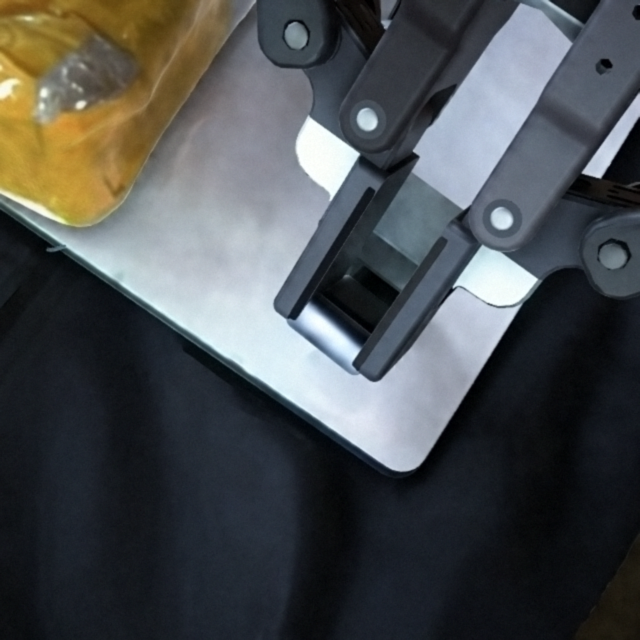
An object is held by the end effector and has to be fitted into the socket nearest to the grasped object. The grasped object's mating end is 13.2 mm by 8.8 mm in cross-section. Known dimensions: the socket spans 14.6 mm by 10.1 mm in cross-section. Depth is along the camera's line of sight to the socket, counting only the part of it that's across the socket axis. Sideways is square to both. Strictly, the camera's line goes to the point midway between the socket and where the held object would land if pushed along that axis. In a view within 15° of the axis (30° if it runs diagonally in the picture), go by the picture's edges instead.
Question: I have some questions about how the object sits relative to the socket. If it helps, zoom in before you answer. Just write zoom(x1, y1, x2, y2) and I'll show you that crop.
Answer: zoom(190, 150, 470, 430)
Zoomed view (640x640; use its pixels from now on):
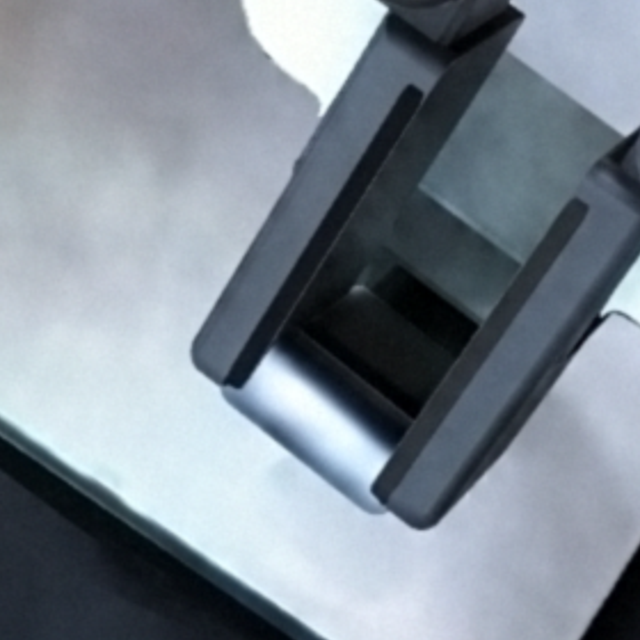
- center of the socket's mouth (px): (420, 326)
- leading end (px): (388, 351)
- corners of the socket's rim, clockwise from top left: (383, 252), (498, 339), (456, 399), (345, 315)
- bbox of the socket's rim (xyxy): [345, 252, 498, 399]
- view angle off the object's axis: 22°
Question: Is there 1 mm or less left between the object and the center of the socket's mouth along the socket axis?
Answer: no
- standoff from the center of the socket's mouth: 0.011 m
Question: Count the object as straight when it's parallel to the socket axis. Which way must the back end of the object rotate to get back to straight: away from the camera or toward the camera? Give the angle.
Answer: Away from the camera, 22°
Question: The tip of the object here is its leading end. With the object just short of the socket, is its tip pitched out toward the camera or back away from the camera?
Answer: Back away from the camera
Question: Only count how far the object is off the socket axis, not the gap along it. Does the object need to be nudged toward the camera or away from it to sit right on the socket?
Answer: Away from it
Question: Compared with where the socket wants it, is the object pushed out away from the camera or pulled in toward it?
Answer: Pulled in
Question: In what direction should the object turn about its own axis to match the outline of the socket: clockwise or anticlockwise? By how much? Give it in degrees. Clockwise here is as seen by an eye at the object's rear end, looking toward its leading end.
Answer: 2° anticlockwise
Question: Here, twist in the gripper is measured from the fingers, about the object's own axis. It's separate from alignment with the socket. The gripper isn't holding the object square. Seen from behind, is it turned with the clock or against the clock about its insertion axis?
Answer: It's turned with the clock.
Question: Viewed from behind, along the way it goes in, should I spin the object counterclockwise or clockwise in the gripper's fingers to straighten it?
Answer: counterclockwise
